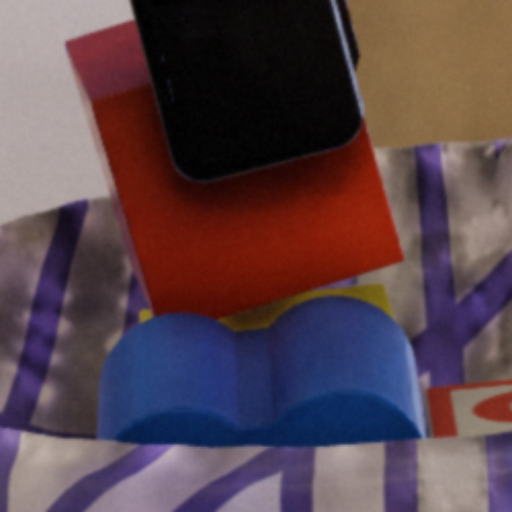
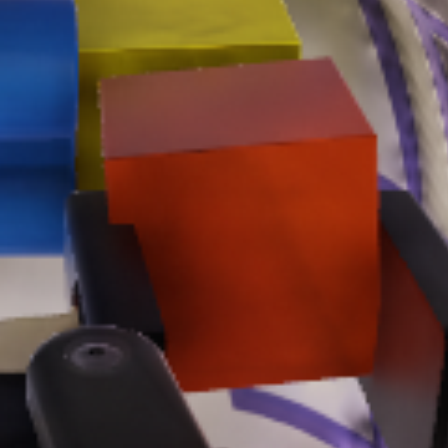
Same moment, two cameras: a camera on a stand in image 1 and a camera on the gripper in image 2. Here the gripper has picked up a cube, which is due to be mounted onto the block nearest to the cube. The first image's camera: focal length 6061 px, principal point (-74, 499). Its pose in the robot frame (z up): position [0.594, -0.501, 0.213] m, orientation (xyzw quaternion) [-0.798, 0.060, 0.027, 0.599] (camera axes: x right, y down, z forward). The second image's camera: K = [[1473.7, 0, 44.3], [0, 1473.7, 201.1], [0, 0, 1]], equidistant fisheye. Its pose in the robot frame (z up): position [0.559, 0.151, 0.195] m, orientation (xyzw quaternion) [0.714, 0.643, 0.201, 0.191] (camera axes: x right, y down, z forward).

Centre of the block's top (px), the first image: (268, 325)
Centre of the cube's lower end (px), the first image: (266, 264)
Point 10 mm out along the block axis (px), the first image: (259, 241)
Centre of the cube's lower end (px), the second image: (223, 175)
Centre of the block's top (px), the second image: (186, 148)
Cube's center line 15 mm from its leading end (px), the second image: (235, 222)
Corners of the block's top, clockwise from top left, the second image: (71, 50), (304, 42), (291, 237), (75, 247)
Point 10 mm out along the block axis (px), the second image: (196, 188)
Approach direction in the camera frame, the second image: [-0.04, -0.53, 0.85]
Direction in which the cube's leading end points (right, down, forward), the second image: [0.02, -0.38, 0.93]
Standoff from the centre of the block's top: 6.2 mm
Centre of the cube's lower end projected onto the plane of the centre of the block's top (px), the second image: (216, 150)
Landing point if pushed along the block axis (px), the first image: (271, 316)
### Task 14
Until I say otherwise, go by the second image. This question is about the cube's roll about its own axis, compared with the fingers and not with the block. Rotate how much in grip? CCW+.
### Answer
-7°
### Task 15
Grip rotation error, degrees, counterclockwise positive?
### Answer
+7°
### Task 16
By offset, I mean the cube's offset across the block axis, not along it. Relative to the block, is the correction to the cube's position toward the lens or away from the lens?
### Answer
Toward the lens
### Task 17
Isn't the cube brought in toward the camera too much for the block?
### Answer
No
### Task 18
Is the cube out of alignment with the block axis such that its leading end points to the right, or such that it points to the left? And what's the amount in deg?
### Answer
0 degrees
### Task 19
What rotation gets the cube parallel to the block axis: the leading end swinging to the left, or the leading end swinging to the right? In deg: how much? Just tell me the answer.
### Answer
0 degrees
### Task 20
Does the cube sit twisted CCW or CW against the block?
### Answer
It sits twisted 4° CCW.
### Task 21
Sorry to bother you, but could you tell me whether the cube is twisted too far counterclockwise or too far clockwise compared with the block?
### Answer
Counterclockwise
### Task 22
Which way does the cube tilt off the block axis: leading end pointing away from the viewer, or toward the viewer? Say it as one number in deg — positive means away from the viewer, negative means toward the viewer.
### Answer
+10
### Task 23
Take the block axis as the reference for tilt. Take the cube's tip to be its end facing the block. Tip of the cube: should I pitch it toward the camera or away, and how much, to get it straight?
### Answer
Toward, 10°
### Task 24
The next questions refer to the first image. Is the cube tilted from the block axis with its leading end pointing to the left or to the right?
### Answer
Right
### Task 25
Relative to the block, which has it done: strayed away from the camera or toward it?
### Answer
away
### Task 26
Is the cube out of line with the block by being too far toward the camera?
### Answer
No
